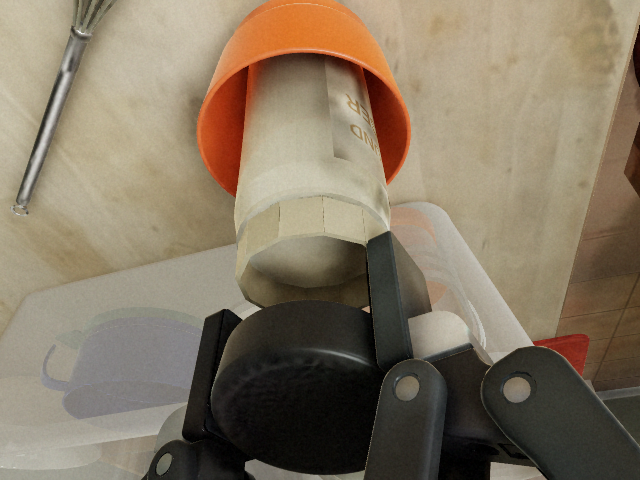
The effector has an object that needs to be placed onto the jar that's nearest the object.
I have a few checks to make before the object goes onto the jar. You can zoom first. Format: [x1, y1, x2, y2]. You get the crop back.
[190, 160, 510, 480]
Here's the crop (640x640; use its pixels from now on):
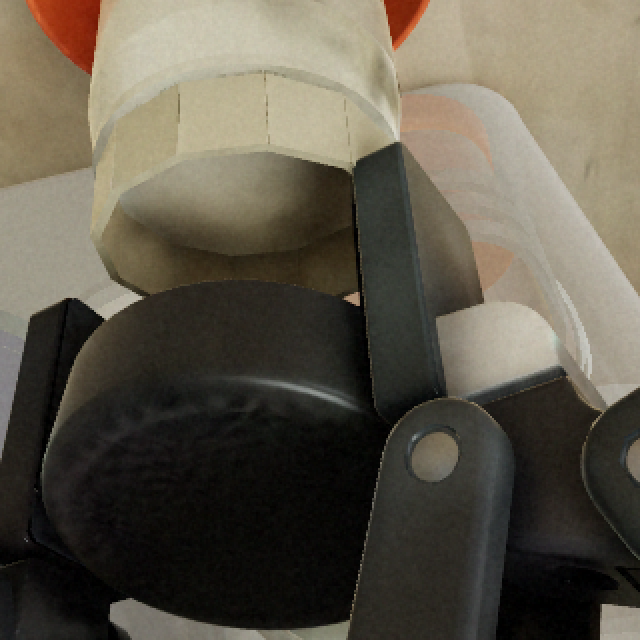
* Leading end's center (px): [256, 416]
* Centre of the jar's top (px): [249, 243]
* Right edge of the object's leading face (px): [448, 425]
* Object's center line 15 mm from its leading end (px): [246, 521]
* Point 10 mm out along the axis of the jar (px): [251, 307]
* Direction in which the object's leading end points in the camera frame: [0.07, -0.59, 0.80]
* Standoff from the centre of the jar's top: 22 mm
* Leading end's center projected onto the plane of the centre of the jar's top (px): [251, 268]
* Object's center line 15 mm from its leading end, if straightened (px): [260, 536]
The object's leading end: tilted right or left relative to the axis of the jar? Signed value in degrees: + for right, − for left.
6
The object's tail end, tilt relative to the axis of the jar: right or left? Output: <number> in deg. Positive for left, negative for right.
6
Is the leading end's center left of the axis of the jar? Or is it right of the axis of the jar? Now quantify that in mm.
0 mm
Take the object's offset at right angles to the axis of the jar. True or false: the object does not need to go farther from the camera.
True
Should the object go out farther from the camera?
No
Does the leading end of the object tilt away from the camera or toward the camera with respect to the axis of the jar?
Away
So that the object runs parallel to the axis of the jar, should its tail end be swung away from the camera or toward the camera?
Away
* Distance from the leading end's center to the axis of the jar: 6 mm
